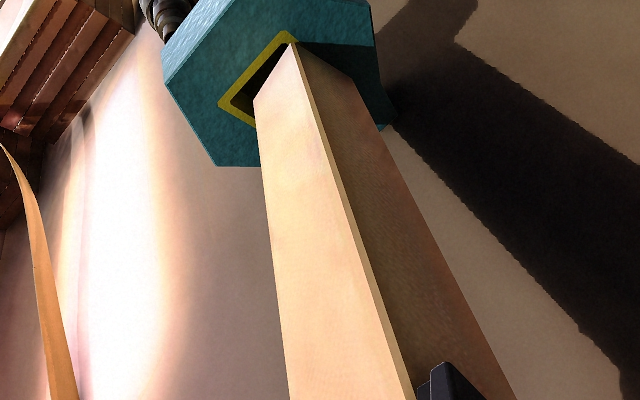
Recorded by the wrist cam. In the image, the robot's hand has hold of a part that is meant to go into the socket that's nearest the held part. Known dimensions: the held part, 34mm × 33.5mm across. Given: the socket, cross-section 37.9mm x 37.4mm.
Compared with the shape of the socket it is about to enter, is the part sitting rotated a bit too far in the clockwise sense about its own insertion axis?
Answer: No
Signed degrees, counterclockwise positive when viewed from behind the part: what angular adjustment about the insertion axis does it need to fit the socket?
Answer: -9
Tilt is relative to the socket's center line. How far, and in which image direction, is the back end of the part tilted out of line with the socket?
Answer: 4° to the left
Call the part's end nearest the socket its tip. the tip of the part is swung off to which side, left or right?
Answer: right
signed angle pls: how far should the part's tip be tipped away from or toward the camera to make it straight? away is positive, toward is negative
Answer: -10°
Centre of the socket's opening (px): (285, 94)
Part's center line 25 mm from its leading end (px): (311, 118)
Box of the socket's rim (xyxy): [228, 41, 339, 138]
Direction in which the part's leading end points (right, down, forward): [-0.17, -0.65, 0.74]
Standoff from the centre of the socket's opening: 4 mm
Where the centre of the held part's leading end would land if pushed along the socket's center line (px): (300, 85)
